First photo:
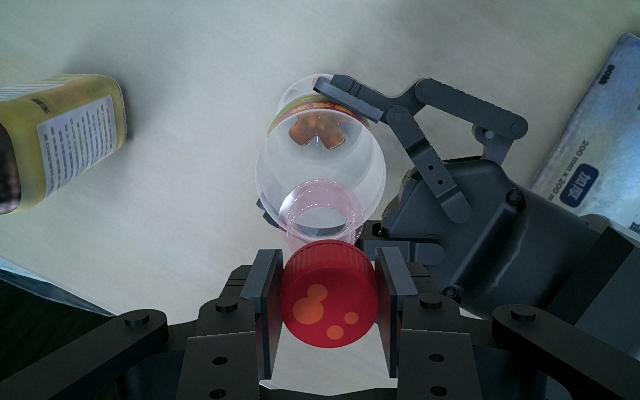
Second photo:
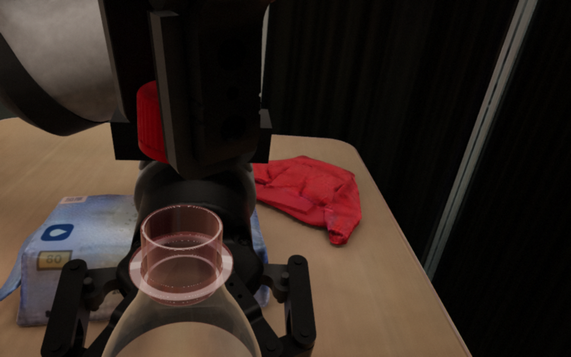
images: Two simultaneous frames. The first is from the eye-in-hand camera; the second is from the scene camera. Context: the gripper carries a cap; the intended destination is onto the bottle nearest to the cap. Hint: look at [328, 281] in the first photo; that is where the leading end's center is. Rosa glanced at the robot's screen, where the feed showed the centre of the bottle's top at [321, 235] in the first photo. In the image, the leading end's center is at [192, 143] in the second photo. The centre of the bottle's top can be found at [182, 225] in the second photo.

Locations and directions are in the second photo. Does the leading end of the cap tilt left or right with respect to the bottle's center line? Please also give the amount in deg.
left, 1°

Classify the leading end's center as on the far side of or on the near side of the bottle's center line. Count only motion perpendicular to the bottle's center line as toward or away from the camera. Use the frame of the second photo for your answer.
far side

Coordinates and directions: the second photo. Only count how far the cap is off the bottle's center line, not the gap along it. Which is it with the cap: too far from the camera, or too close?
Too far from the camera, 3 mm.

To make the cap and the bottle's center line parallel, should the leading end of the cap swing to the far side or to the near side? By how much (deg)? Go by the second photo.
near side, 1°
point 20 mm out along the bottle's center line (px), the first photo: [322, 260]
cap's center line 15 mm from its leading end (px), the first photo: [329, 307]
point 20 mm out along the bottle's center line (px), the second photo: [181, 167]
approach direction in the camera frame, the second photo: [-0.10, 0.88, 0.46]
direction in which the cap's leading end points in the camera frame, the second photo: [-0.12, 0.87, 0.47]
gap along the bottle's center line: 26 mm
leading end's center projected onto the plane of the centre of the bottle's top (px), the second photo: [192, 218]
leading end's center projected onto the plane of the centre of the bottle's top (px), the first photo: [326, 246]
